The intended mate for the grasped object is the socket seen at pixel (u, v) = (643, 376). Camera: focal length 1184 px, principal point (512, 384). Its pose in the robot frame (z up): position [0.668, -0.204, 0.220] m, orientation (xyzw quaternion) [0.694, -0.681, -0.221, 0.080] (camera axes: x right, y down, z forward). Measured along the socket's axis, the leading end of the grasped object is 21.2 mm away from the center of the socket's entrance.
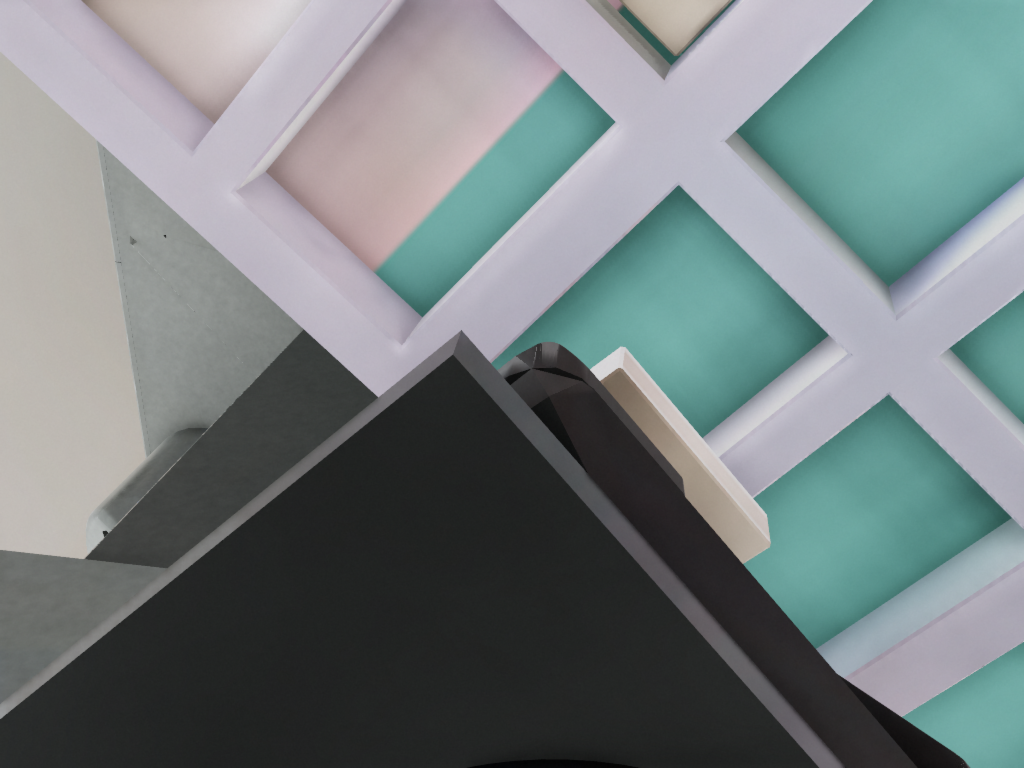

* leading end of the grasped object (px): (570, 518)
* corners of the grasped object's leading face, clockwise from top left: (382, 521), (623, 343), (768, 515), (524, 671)
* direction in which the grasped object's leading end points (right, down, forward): [0.13, -0.37, 0.92]
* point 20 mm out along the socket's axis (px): (631, 427)
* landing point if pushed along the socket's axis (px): (588, 458)

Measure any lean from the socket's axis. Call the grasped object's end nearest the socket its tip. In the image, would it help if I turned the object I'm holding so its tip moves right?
Yes

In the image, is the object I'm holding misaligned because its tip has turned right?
No

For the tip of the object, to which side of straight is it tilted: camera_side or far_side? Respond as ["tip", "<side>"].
["tip", "far_side"]

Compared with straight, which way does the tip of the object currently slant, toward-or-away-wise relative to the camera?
Away from the camera

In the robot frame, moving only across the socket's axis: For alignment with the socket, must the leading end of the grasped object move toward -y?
yes

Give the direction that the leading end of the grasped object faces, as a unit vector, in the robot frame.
[-0.05, 0.07, -1.00]

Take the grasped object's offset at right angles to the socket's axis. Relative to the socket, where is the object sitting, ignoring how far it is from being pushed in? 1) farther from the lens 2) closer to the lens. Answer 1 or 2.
1

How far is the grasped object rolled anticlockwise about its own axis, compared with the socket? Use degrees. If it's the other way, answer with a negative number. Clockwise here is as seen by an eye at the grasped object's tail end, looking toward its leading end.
-6

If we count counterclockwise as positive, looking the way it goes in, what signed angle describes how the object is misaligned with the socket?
-6°

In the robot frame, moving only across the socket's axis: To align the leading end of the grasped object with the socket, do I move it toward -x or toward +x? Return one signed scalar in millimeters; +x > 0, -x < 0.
17.0
